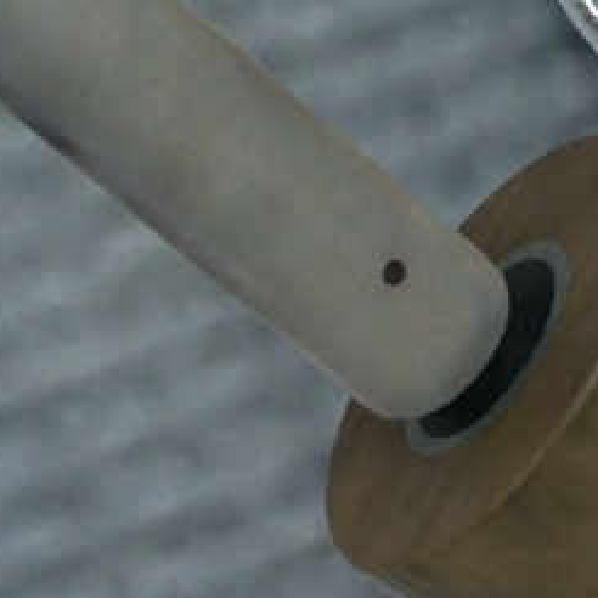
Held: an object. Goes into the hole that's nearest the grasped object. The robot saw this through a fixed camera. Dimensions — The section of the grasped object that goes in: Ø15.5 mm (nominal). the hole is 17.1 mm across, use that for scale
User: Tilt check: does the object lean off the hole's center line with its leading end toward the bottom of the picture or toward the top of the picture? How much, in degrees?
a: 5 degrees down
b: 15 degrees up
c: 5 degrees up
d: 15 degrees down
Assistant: a
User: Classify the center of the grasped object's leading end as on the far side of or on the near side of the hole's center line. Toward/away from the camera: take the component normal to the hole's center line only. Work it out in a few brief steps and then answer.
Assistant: Leading end at (450, 352), hole at (486, 348)
Gap along the axis ≈ 3.2 mm
Pushed straight in, it lands at (480, 372)
Its miss has a component of 8.2 px to the near side
Scale that way ≈ 4.89 px/mm
Offset = 8.2 / 4.89 = 1.7 mm
=> Near side
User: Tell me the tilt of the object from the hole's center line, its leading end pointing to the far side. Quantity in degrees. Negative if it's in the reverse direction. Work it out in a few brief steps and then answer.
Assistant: If it were straight, the object would be seen about 67° from end-on
It's seen about 60° from end-on
Its tail end leans 67 - 60 = 7° to the near side, so its leading end points to the far side
=> 7
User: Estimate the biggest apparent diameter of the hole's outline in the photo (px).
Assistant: 211 px
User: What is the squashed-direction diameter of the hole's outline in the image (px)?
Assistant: 83 px
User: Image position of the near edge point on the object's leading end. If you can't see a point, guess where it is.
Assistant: (488, 379)
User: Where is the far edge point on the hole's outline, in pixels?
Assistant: (452, 325)
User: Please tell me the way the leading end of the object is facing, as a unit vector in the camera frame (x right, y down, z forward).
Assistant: [0.66, 0.56, 0.49]
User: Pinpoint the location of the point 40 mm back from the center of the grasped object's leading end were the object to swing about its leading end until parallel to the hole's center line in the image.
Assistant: (65, 91)
